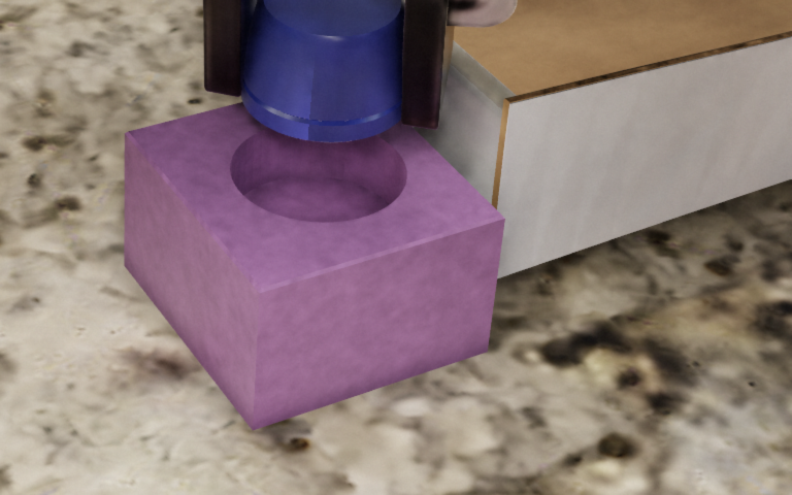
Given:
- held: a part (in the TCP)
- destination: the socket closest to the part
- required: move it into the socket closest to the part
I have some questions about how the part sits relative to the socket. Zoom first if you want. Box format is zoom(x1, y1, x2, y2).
zoom(190, 0, 500, 310)
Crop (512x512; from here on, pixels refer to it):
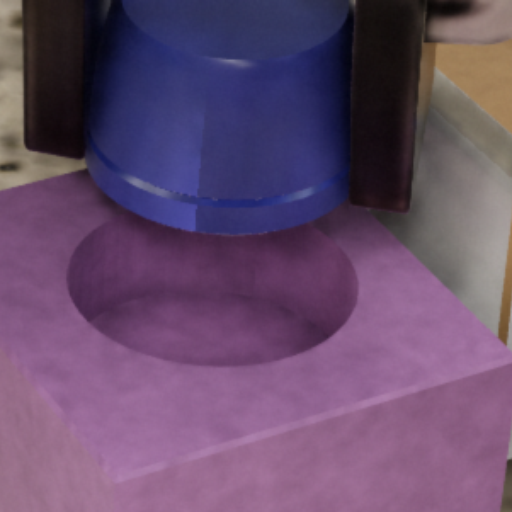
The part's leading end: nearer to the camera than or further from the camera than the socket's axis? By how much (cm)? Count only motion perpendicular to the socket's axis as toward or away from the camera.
Further, 1.3 cm
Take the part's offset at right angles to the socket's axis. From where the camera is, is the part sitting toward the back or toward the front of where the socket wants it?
back
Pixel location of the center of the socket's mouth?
[213, 280]
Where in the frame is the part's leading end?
[223, 162]
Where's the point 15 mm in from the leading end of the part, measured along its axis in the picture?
[231, 50]
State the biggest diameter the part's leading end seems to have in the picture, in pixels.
279 px
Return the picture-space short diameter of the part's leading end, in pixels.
153 px
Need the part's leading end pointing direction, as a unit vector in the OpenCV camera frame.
[-0.07, 0.79, 0.61]
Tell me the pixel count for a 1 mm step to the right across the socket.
8.9
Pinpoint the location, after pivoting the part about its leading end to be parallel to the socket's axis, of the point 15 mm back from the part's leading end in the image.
[231, 49]
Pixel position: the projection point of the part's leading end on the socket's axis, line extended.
[216, 224]
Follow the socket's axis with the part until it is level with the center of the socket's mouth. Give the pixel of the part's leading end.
[219, 217]
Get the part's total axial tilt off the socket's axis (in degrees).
1°
